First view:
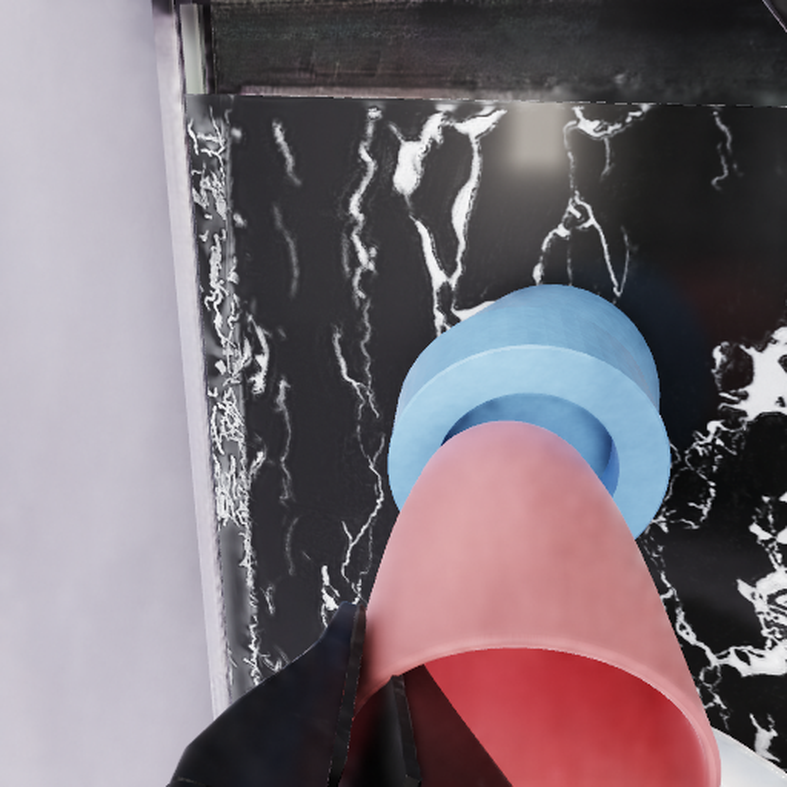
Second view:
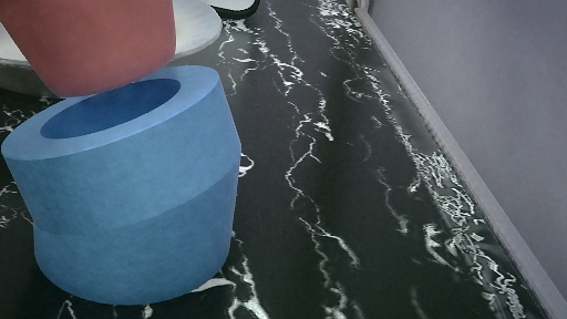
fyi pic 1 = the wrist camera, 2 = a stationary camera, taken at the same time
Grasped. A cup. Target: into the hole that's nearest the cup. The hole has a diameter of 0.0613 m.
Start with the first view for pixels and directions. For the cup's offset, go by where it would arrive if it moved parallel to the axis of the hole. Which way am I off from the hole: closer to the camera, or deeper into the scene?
Closer to the camera.
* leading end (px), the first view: [505, 486]
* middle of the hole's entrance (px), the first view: [526, 473]
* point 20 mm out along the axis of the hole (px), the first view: [529, 507]
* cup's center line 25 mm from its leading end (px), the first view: [507, 534]
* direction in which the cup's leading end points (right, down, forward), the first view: [0.10, -0.46, 0.88]
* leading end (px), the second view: [116, 75]
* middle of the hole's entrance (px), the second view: [111, 106]
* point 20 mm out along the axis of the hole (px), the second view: [93, 62]
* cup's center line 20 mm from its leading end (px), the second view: [99, 28]
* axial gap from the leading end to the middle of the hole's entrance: 12.7 mm
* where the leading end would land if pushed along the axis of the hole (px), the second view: [127, 103]
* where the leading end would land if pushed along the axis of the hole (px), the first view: [504, 465]
